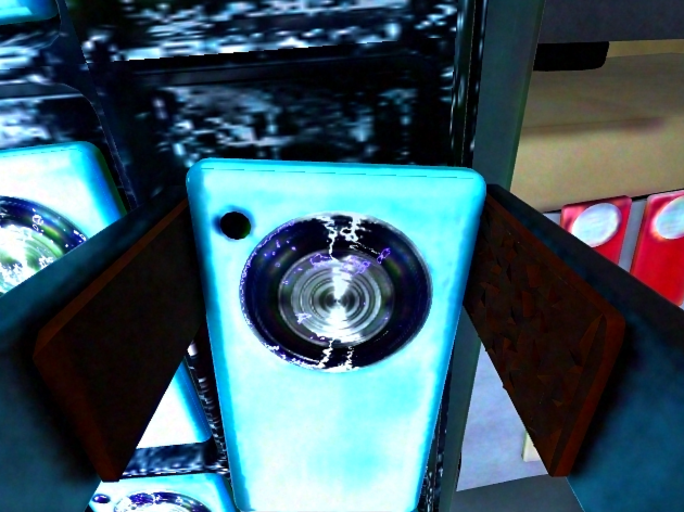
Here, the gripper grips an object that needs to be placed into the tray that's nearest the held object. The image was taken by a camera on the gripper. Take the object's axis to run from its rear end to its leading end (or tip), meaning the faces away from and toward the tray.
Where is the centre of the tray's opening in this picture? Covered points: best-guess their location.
[308, 317]
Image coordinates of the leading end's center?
[331, 368]
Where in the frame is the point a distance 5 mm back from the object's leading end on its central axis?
[331, 383]
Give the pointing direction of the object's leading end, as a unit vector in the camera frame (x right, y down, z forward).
[-0.02, -0.48, 0.88]
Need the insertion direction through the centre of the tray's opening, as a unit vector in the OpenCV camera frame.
[-0.04, -0.50, 0.86]
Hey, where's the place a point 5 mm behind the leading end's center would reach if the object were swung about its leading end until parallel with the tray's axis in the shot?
[331, 384]
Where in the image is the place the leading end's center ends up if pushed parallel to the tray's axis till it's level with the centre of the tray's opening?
[331, 332]
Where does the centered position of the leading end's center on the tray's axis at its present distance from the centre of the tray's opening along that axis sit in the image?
[306, 352]
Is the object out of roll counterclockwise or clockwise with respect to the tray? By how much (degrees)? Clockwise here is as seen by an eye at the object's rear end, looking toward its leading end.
clockwise, 6°
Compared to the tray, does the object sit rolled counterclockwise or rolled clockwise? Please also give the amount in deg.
clockwise, 6°
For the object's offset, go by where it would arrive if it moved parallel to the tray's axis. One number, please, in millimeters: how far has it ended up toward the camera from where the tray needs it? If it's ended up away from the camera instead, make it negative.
-5.5 mm
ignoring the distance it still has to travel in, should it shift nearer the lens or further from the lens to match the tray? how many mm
nearer the lens, 5.5 mm
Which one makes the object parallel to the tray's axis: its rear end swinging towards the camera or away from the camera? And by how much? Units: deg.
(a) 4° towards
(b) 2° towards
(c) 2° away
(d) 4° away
c
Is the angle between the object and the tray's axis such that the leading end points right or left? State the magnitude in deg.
right, 1°
